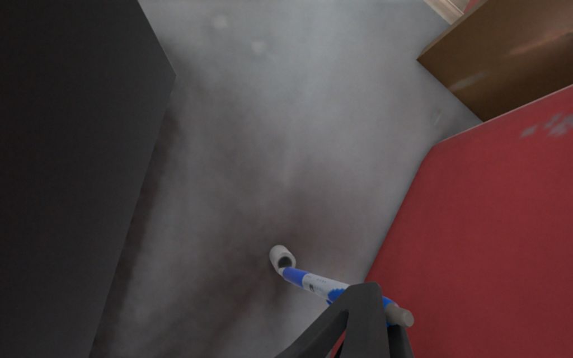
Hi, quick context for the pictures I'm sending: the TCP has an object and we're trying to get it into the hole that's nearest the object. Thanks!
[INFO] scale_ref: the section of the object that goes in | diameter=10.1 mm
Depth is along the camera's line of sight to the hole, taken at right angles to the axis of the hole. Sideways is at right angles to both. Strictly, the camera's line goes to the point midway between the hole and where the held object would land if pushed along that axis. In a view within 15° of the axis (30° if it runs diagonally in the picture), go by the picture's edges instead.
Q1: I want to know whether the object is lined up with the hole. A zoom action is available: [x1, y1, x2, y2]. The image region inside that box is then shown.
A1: [230, 220, 330, 320]
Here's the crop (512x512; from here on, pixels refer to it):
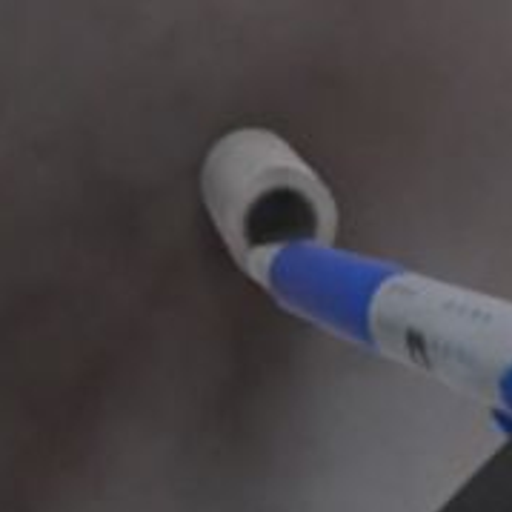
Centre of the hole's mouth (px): [281, 224]
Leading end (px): [259, 260]
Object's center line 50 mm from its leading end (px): [372, 304]
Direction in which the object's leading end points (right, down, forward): [-0.31, 0.24, 0.92]
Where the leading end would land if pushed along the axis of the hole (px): [238, 221]
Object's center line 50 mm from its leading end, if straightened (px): [321, 373]
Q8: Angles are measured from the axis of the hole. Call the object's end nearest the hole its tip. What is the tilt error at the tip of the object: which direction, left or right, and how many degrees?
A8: Left, 11°
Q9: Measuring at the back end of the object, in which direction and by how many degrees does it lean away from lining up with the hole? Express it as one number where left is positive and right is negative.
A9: -11°
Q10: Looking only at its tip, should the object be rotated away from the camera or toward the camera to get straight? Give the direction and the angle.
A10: Toward the camera, 3°
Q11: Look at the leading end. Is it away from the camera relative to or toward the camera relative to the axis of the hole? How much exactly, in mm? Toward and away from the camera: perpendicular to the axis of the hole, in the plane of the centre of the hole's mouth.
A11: Toward, 5.2 mm
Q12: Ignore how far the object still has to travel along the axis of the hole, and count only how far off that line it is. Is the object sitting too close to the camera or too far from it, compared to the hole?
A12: Too close
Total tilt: 12°
